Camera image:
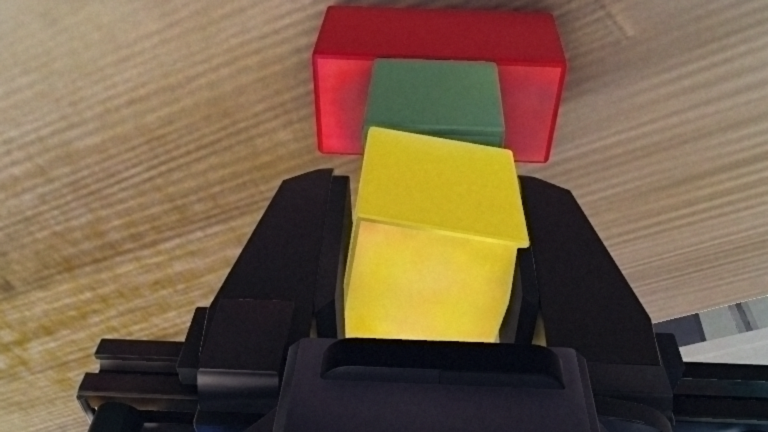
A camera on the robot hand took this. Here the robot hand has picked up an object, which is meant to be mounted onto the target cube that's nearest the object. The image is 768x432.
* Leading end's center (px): [427, 196]
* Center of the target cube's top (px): [430, 186]
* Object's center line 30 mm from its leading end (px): [426, 292]
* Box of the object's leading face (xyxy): [350, 124, 513, 259]
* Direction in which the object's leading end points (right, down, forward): [0.06, -0.58, 0.81]
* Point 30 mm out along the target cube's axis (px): [427, 287]
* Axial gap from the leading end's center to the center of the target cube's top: 4 mm
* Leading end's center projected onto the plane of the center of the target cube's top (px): [427, 184]
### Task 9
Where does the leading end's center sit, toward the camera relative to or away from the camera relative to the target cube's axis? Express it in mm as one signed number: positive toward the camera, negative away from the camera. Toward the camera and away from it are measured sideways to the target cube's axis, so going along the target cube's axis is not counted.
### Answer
1
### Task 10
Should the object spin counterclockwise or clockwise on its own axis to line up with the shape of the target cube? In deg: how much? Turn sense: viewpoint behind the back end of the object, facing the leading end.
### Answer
Counterclockwise, 9°
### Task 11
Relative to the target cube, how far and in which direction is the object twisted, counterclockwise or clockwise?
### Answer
It's twisted 9° clockwise.
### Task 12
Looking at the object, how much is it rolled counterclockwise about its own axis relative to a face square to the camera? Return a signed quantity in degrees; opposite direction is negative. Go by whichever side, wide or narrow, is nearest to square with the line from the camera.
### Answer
-11
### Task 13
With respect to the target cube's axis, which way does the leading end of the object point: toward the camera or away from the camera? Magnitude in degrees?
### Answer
Away, 4°
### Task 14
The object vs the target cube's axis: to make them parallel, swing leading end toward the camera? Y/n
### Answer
Yes
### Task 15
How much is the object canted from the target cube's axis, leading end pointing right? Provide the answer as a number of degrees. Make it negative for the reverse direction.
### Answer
-1
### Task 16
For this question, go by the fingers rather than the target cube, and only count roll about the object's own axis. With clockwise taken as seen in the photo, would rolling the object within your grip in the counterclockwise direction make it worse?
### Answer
No
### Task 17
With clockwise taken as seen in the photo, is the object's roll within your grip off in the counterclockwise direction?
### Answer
No
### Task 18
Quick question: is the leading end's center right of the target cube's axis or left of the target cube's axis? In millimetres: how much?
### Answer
Left, 1 mm
